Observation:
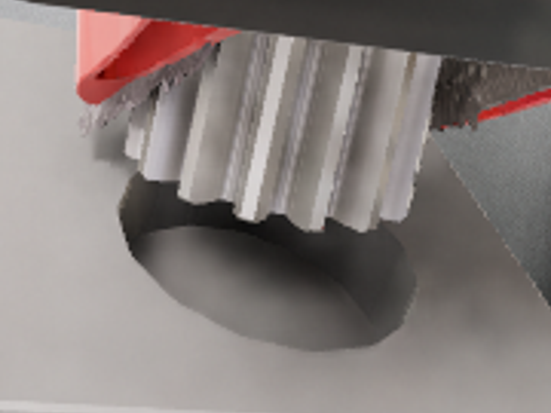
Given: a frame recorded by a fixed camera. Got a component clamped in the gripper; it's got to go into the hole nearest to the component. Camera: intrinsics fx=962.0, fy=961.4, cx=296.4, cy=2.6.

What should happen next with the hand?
Swing the component's rear end 8° right and 11° toward the camera, pivoting on its leading end. Shift the component 4 mm right and 1 mm toward the camera. Then guide it straight in.
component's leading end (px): (268, 172)
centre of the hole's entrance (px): (271, 238)
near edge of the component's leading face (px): (243, 221)
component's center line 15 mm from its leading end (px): (290, 74)
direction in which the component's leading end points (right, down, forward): [-0.21, 0.97, 0.14]
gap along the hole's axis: 9 mm
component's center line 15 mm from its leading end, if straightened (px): (300, 84)
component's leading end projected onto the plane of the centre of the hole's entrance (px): (249, 224)
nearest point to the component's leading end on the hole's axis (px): (290, 186)
